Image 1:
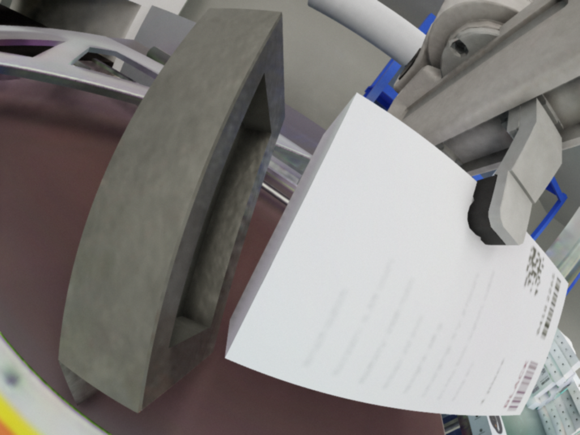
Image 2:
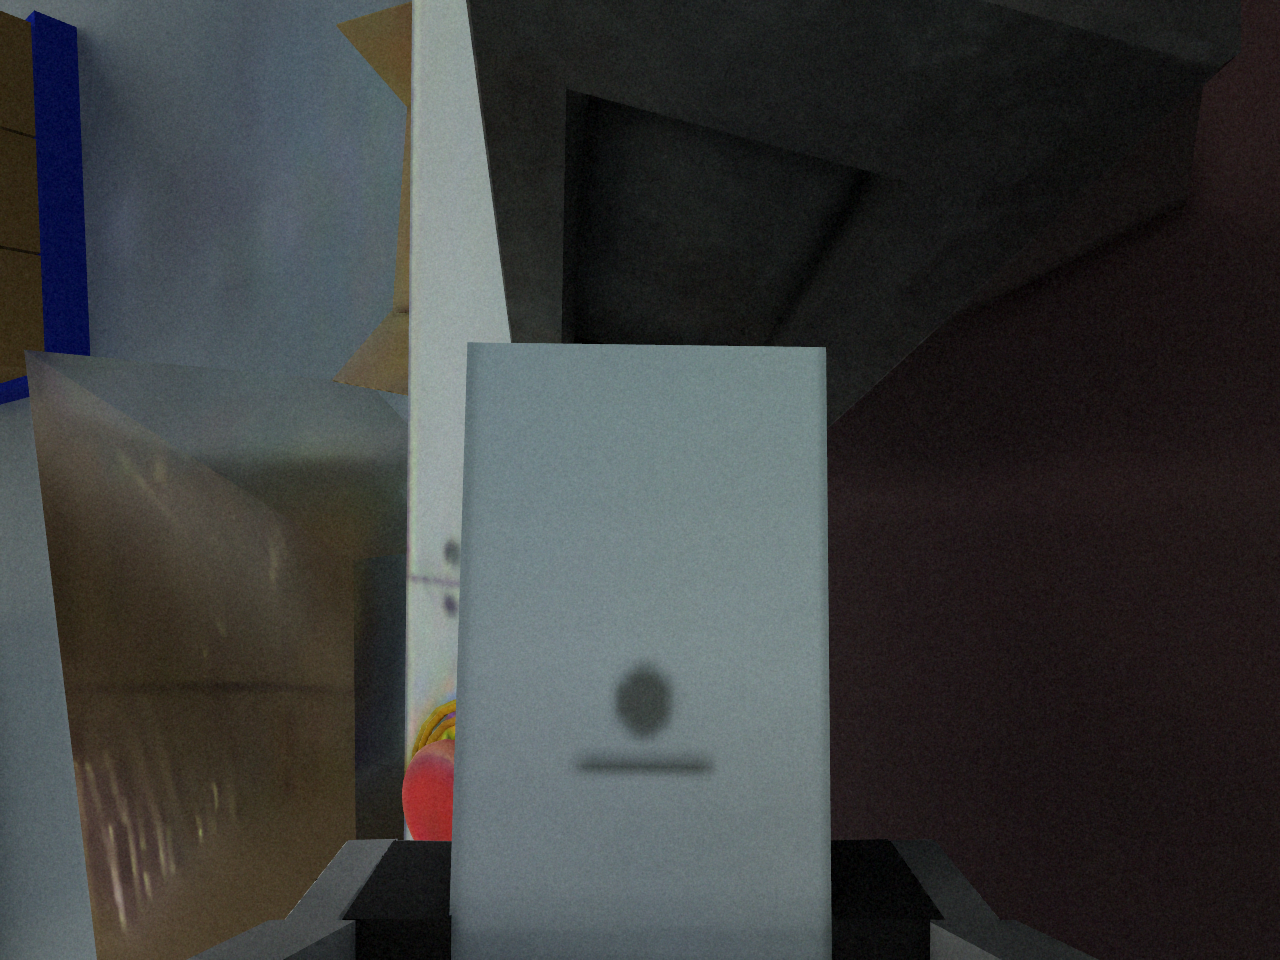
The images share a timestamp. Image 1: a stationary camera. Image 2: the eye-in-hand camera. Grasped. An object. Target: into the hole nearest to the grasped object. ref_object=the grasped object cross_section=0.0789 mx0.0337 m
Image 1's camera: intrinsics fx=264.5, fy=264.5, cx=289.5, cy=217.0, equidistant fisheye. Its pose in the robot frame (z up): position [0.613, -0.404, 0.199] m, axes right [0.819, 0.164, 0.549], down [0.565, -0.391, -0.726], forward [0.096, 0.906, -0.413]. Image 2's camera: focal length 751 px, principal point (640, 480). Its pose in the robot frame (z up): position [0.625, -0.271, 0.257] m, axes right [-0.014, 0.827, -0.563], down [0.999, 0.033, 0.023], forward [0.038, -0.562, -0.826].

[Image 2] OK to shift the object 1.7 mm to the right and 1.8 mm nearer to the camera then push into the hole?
Not yet. That move goes the wrong way. Tilt the object's rear end 13° to the left and 11° nearer to the camera, pivoting on its leading end. Turn it 5° clockwise, as seen from its rear end. Shift the object 1.7 mm to the right and 1.8 mm further from the camera. Then guide it straight in.
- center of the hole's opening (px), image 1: (230, 210)
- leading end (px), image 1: (285, 218)
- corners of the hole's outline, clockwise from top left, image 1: (264, 72), (271, 133), (210, 326), (168, 348)
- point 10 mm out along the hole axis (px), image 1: (260, 218)
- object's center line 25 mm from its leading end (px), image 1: (355, 254)
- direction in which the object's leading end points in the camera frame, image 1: [-0.88, -0.46, -0.12]
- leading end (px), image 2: (642, 415)
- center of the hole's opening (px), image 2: (677, 318)
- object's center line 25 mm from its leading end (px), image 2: (640, 588)
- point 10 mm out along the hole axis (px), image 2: (663, 376)
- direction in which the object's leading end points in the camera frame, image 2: [0.01, -1.00, 0.08]
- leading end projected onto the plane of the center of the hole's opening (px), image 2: (667, 310)
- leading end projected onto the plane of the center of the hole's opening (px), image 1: (230, 204)
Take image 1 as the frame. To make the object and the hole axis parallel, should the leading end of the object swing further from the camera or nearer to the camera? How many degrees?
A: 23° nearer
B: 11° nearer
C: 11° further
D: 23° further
C
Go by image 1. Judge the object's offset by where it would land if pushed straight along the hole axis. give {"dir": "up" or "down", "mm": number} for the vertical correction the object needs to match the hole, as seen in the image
{"dir": "down", "mm": 2.1}
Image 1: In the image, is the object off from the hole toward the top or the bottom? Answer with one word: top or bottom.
top
